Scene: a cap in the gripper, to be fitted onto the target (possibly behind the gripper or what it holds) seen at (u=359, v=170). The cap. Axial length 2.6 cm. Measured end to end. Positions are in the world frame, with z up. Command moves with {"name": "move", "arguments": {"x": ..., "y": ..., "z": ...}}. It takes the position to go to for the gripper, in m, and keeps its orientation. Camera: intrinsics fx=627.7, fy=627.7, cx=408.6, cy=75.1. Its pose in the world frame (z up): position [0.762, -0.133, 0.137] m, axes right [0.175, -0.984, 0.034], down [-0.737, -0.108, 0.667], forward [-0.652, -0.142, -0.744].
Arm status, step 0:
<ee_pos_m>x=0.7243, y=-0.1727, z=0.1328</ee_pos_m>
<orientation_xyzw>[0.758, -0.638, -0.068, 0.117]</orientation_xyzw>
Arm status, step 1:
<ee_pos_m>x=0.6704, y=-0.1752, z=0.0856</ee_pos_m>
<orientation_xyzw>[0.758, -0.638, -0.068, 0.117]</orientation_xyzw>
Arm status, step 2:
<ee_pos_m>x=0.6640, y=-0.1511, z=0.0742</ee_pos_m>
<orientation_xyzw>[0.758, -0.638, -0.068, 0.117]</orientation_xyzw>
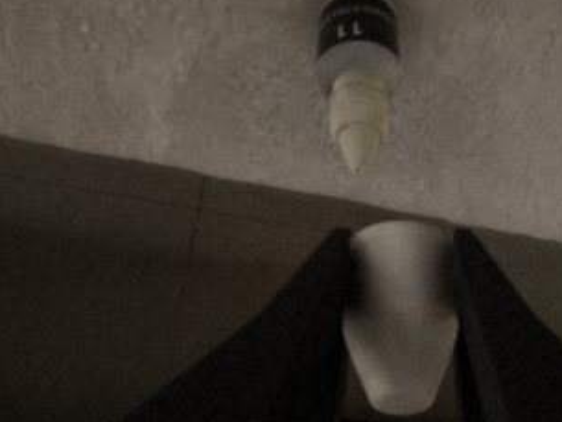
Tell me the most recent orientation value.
[0.758, -0.638, -0.068, 0.117]

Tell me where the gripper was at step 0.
x=0.7243, y=-0.1727, z=0.1328

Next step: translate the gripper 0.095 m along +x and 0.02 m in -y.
{"name": "move", "arguments": {"x": 0.7590, "y": -0.1711, "z": 0.0742}}
